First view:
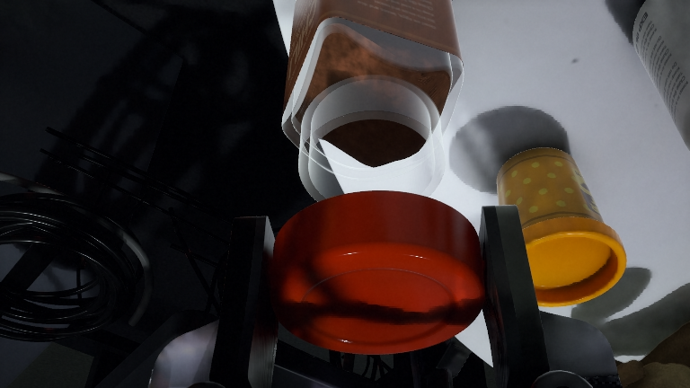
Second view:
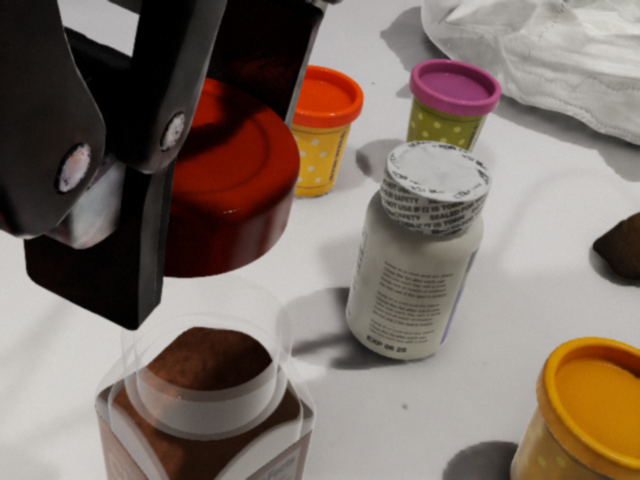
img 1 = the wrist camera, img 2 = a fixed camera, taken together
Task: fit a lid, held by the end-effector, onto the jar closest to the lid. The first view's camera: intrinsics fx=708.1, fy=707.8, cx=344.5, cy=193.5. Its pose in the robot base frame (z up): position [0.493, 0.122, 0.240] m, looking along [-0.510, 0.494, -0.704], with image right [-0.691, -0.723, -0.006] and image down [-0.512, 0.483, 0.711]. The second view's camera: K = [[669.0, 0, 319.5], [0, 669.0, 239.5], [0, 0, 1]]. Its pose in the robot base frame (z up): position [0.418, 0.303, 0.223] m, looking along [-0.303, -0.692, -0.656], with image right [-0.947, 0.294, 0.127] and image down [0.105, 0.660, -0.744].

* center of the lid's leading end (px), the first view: (376, 253)
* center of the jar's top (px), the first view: (371, 168)
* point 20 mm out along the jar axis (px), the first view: (373, 226)
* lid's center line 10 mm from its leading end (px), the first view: (377, 293)
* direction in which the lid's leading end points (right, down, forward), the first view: [0.00, -0.79, 0.62]
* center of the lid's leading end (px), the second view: (176, 193)
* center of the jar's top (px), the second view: (208, 329)
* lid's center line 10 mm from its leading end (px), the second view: (181, 152)
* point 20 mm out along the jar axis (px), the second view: (210, 265)
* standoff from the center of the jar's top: 35.1 mm
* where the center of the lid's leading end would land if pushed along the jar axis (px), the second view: (178, 314)
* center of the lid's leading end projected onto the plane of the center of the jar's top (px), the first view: (372, 145)
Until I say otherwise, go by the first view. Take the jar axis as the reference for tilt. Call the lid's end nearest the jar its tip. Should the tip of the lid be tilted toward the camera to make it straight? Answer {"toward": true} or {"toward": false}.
{"toward": false}
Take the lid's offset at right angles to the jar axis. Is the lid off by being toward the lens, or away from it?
Toward the lens, 8.0 mm.
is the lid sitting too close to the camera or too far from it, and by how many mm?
too close to the camera, 8.0 mm
